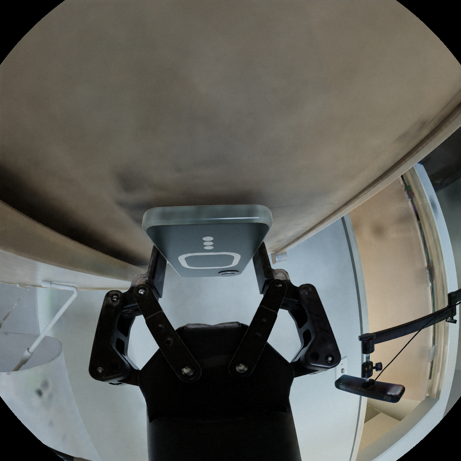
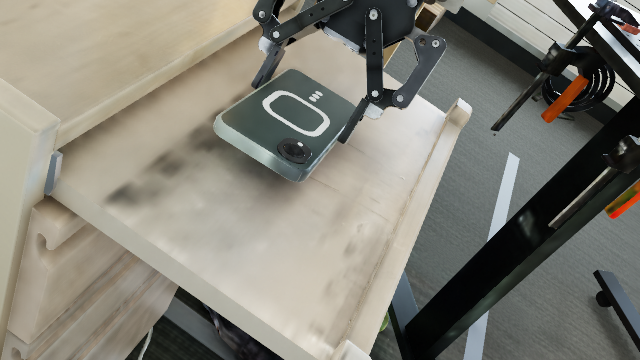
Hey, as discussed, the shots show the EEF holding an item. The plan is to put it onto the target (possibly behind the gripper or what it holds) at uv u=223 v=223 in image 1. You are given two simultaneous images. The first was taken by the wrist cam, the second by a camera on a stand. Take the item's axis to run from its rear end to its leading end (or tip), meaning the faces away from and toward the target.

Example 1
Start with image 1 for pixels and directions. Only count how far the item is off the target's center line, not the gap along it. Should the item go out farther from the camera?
No

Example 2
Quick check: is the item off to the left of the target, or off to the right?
It's off to the left.

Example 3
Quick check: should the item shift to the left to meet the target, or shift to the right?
It should shift to the right.

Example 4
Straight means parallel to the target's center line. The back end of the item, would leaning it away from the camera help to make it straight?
Yes

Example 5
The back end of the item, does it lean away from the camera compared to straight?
No

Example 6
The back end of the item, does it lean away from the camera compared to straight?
No

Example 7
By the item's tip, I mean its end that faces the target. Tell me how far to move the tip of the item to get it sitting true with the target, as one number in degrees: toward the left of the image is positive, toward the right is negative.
3.1°

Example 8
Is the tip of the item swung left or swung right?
It's swung right.
